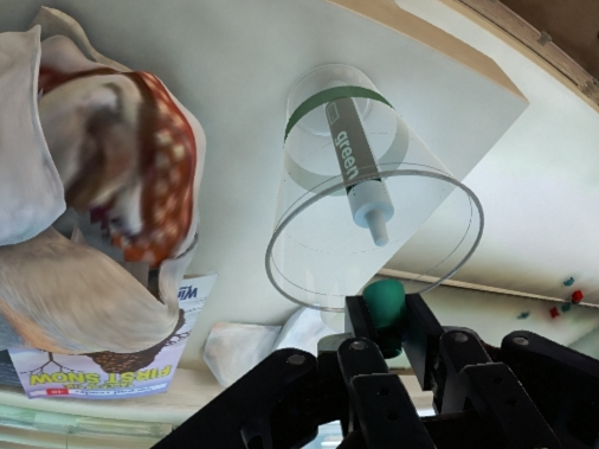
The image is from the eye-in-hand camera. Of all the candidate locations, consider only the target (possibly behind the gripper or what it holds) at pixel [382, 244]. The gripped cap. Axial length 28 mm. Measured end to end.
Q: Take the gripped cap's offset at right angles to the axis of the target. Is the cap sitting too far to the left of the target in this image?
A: Yes

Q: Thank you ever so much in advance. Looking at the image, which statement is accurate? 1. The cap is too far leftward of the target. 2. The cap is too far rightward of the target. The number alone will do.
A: 1

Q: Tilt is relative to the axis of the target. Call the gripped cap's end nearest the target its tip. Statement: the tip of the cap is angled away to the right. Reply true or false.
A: true

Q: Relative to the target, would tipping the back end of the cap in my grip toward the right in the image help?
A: Yes

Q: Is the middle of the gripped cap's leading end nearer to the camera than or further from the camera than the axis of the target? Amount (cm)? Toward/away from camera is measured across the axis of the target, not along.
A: Further, 0.93 cm

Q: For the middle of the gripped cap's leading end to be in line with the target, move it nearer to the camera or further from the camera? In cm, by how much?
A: Nearer, 0.93 cm
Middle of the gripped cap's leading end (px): (382, 290)
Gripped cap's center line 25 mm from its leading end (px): (388, 348)
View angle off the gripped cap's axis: 59°
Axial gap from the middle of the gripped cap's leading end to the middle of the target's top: 1.47 cm
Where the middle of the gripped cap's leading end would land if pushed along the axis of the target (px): (374, 260)
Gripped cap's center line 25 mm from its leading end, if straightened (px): (398, 346)
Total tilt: 9°
